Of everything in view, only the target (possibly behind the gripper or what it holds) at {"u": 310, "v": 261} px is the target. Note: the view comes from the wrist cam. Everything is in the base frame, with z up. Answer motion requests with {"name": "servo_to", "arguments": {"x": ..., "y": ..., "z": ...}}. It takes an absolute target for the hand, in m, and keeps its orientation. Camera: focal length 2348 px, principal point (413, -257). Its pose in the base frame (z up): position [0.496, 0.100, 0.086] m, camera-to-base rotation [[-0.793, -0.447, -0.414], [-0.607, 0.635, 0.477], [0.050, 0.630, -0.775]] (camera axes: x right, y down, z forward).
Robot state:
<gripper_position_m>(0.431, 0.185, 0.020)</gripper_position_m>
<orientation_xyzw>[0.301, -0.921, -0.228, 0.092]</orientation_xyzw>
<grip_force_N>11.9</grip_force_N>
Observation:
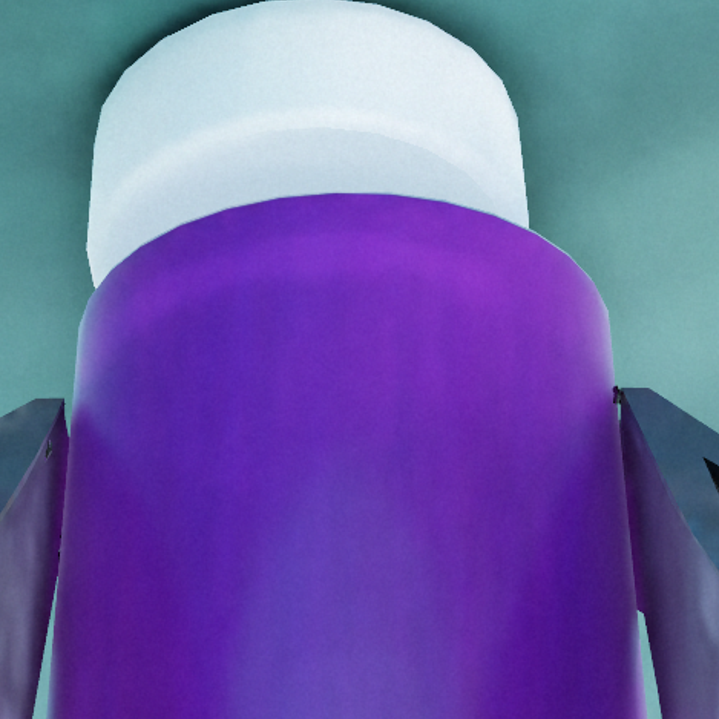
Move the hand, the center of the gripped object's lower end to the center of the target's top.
{"name": "servo_to", "arguments": {"x": 0.434, "y": 0.184, "z": 0.017}}
